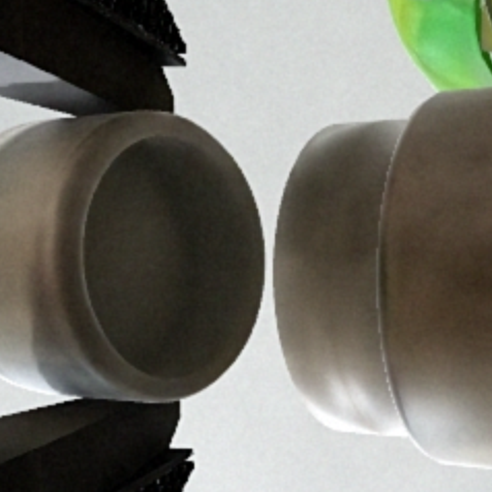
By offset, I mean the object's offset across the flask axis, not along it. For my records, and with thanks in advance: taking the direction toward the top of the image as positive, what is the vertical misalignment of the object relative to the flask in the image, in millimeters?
+4 mm
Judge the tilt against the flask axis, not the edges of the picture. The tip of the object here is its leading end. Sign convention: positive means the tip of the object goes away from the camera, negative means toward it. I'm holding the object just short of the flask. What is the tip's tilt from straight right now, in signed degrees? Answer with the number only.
-2
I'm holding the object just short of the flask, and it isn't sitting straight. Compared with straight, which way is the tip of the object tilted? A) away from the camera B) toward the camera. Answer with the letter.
B
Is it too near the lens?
No
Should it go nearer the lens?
Yes
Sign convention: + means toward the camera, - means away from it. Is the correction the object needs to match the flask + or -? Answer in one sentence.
The correction is +.
